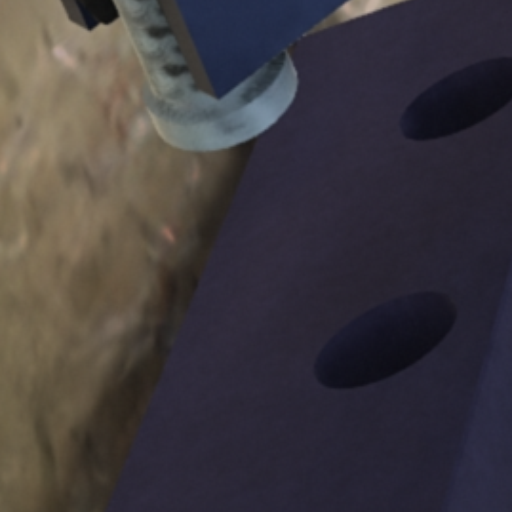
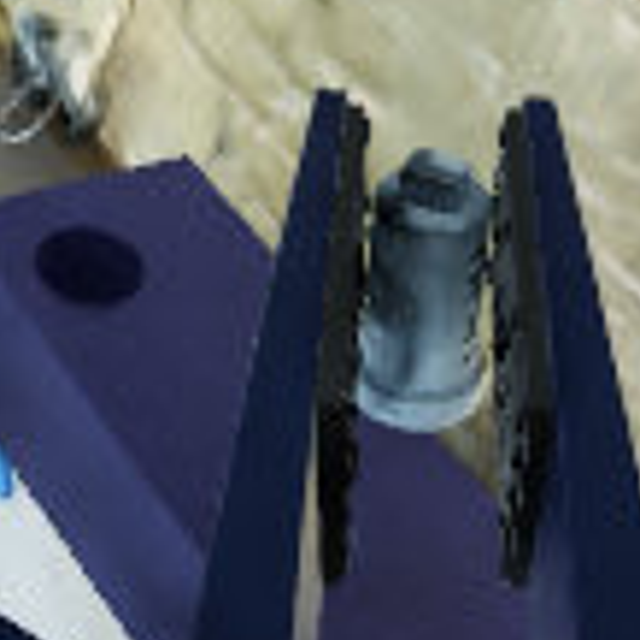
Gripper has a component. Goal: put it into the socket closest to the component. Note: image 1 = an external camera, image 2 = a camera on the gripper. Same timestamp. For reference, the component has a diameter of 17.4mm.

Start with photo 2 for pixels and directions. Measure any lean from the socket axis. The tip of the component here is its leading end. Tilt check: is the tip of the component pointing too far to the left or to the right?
right

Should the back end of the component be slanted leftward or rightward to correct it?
It should be slanted rightward.
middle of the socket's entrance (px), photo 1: (385, 339)
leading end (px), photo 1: (227, 103)
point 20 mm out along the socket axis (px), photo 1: (310, 203)
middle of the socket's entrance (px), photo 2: (293, 525)
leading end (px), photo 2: (415, 384)
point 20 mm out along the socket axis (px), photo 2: (330, 436)
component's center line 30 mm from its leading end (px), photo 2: (434, 190)
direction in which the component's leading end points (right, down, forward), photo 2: [-0.09, 0.78, 0.62]
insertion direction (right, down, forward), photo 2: [-0.34, 0.72, 0.61]
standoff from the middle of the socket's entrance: 33.1 mm
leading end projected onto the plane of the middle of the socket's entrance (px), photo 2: (344, 538)
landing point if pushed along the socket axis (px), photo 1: (351, 329)

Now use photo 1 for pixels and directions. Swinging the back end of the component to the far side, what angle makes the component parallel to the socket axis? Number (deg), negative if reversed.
14

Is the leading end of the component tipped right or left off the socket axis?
left

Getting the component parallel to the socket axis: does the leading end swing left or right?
right
